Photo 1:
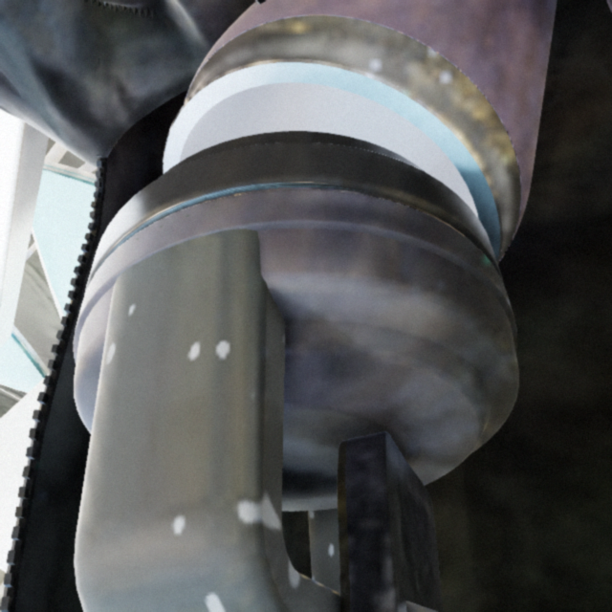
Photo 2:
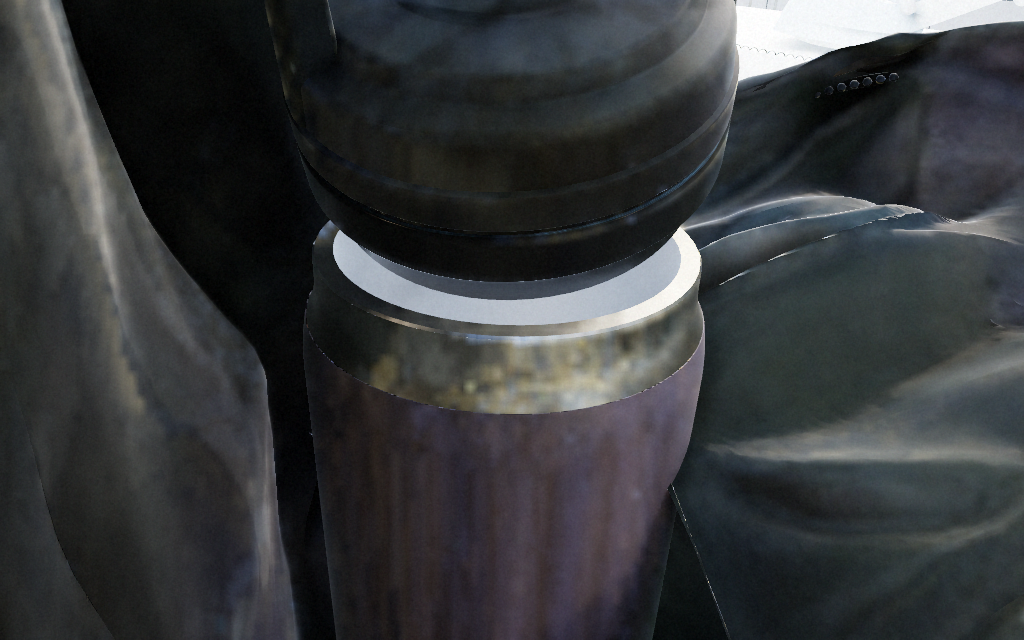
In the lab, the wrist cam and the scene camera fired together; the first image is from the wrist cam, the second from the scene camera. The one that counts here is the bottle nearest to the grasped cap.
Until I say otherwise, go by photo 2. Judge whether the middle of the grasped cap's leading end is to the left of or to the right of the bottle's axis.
Right
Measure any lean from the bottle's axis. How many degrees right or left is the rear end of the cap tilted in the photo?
4° left.
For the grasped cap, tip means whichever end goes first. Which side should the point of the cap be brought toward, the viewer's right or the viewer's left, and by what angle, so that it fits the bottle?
The viewer's left, 4°
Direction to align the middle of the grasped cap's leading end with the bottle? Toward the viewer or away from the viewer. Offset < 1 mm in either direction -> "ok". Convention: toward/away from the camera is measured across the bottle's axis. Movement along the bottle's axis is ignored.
ok
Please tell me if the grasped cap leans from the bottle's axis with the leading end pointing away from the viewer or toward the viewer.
Away
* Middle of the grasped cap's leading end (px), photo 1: (295, 276)
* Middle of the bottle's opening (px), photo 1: (319, 231)
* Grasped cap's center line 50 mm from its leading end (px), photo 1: (301, 520)
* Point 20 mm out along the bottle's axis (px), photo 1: (289, 294)
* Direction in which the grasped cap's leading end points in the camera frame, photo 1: [-0.03, -0.78, 0.63]
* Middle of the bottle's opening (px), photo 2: (508, 240)
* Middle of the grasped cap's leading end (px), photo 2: (514, 167)
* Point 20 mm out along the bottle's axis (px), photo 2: (511, 144)
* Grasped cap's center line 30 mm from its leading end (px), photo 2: (507, 22)
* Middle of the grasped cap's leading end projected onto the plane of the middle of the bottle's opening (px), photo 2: (511, 240)
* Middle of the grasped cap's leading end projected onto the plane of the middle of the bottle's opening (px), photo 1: (318, 228)
